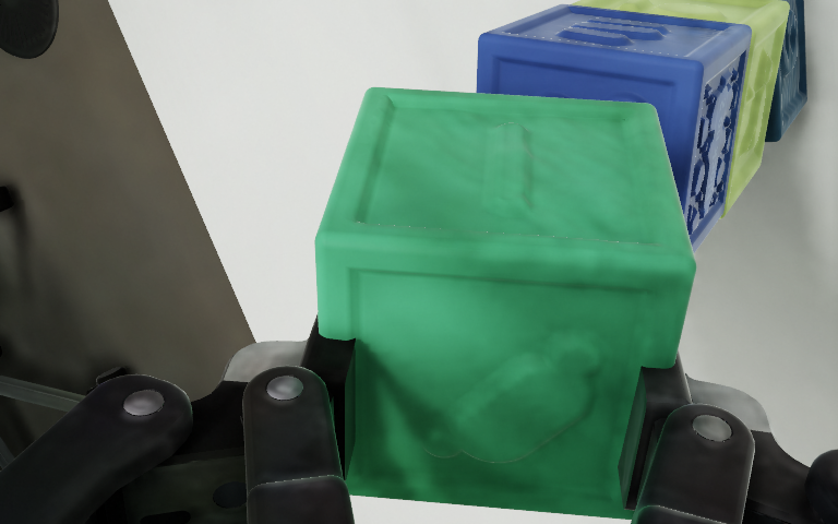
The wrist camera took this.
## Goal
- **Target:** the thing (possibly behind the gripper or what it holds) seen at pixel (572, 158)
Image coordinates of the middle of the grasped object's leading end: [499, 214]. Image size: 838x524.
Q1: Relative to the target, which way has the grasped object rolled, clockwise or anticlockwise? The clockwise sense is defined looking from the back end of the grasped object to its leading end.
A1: clockwise
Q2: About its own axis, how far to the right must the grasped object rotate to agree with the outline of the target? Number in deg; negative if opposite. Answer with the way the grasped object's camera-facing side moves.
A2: -3
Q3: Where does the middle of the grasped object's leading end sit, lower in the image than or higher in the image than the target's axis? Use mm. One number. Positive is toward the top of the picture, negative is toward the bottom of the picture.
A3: 0.1
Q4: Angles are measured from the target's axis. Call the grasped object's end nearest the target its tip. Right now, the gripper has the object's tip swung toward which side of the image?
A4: Left
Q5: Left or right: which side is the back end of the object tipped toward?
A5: Right
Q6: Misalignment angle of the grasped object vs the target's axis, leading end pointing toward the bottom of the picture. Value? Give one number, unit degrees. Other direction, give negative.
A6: -9
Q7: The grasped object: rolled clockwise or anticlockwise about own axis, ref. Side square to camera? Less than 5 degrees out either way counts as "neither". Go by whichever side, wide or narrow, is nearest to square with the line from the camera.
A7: neither
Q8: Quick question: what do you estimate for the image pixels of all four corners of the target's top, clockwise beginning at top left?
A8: [475, 32], [703, 62], [669, 285], [466, 236]
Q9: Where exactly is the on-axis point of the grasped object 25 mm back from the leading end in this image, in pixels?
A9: [496, 286]
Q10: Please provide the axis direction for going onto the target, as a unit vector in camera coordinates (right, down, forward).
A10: [0.49, -0.36, 0.79]
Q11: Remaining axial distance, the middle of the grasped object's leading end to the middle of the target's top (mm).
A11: 41.2 mm
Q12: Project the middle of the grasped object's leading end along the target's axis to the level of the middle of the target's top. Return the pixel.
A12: [573, 158]
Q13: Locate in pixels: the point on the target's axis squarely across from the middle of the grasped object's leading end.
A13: [498, 215]
